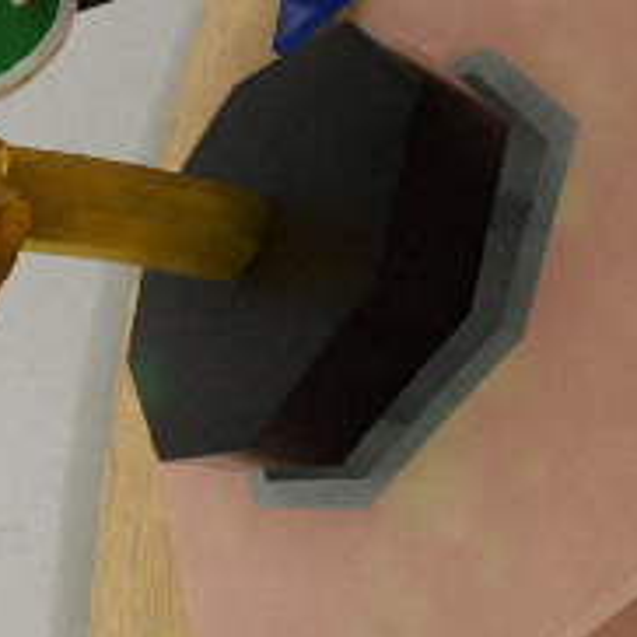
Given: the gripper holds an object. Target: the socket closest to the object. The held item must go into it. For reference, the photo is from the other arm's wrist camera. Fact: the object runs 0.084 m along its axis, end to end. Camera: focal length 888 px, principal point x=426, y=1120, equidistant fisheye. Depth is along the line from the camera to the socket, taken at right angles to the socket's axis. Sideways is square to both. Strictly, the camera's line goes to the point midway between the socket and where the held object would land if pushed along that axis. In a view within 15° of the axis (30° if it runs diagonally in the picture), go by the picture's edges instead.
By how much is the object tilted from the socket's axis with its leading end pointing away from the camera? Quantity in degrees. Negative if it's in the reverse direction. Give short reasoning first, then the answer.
Leading end at x=329, y=262
20 mm back along its center line: x=137, y=215
If it were straight, that would be at x=134, y=210
The difference has a component of 4.0 px nearer to the camera
At about 2.68 px/mm, that's 4.0 / 2.68 = 1.5 mm
Its back end leans asin(1.5 / 20) = 4° that way, so its leading end points further from the camera
Answer: 4
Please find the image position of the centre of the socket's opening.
x=360, y=273
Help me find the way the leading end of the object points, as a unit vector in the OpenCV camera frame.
[0.75, -0.27, 0.60]
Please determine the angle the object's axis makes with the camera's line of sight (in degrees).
61°
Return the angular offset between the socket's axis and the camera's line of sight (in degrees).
63°
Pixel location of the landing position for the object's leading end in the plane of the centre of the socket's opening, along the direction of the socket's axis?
x=359, y=272
